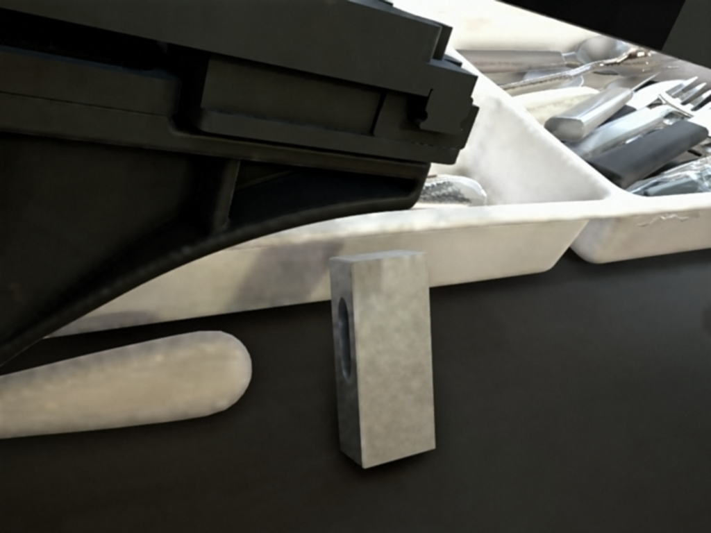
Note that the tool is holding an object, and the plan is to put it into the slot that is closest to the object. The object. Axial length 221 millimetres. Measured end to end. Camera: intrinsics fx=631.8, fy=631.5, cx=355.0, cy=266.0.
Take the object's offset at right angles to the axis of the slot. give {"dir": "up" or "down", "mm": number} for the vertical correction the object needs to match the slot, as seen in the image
{"dir": "up", "mm": 2.3}
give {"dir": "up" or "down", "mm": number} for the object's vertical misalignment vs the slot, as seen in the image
{"dir": "down", "mm": 2.3}
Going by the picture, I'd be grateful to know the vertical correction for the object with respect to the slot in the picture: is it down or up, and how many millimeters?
Up, 2.3 mm
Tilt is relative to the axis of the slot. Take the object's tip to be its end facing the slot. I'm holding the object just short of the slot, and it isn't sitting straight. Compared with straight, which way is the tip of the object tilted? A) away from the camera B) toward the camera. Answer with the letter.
A
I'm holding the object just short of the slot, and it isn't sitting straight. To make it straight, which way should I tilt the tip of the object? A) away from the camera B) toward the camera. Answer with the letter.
B
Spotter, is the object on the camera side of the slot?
No
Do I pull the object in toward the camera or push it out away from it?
Pull it in toward the camera, 10.6 mm.
